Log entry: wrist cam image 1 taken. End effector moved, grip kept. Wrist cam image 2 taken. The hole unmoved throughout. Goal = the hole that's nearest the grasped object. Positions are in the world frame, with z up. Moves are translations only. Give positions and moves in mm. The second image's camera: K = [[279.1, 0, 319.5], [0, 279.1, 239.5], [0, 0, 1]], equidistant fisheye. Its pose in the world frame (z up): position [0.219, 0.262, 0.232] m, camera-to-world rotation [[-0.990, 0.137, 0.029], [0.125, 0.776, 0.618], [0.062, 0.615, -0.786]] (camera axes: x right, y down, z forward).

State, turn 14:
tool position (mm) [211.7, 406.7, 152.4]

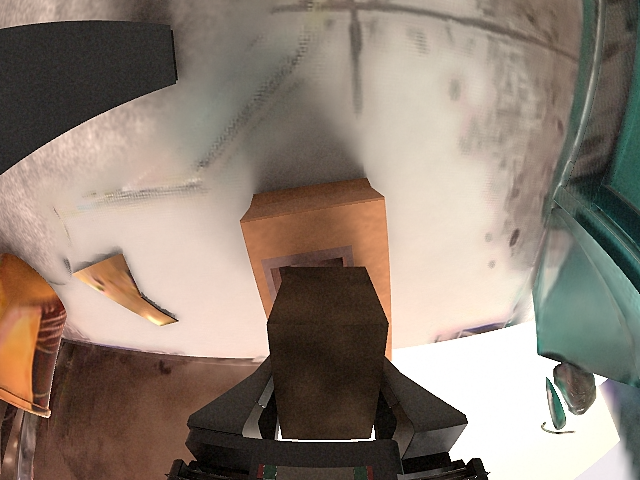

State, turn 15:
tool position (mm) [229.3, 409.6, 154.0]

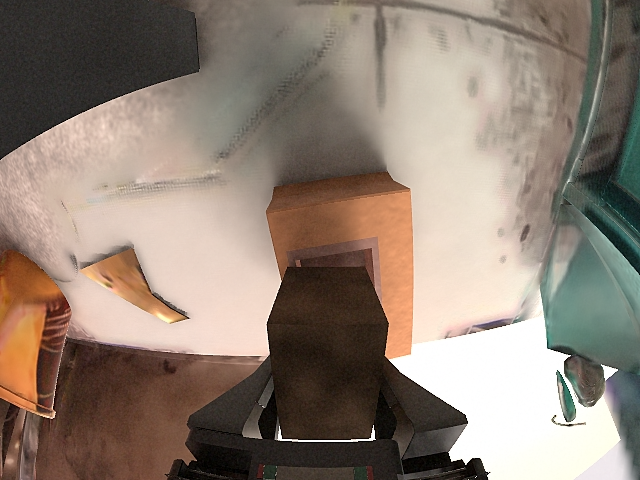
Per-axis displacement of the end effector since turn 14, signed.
[17.6, 2.9, 1.6]

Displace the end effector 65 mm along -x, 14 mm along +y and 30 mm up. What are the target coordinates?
[164.3, 423.6, 184.0]
